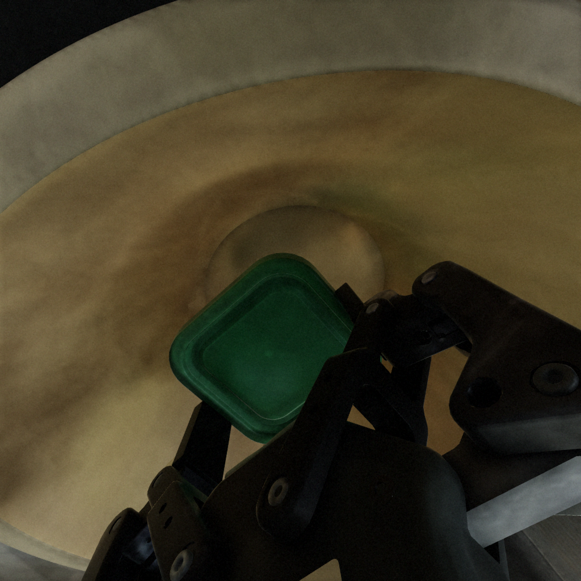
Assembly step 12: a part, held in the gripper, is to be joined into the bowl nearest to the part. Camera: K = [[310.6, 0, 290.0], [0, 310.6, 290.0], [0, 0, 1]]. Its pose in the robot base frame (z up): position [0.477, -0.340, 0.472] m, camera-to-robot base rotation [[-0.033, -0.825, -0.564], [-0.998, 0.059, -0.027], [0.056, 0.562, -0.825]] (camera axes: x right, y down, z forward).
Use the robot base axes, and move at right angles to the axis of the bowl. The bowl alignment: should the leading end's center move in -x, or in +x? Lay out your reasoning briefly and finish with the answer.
Move right ≈ 21.1 mm, along [0.06, -1.00, 0.00]
Move away from the camera ≈ 29.6 mm, along [-1.00, -0.06, 0.00]
x: 21.1 × 0.06 + 29.6 × -1.0 = -28.3 mm
Answer: -x
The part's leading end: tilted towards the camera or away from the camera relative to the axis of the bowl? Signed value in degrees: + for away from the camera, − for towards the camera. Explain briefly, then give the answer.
Leading end at [277, 352]
10 mm back along its center line: [277, 363]
If it were straight, that would be at [277, 367]
The difference has a component of 3.7 px towards the camera
At about 1.47 px/mm, that's 3.7 / 1.47 = 2.5 mm
Its tail end leans asin(2.5 / 10) = 14° that way, so its leading end points away from the camera
Answer: 14
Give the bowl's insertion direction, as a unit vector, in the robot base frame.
[0.00, 0.00, -1.00]
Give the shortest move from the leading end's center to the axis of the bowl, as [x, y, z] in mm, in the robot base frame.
[-28.4, -22.7, 0.0]
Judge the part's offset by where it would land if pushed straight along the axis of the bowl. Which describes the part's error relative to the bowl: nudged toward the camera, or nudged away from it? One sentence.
It's nudged toward the camera.
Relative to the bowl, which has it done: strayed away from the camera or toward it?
toward
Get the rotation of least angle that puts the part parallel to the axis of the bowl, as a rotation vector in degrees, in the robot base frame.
[0, -15, 0]
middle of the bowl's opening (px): [317, 366]
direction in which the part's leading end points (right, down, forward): [-0.04, -0.34, 0.94]
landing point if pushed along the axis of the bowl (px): [276, 332]
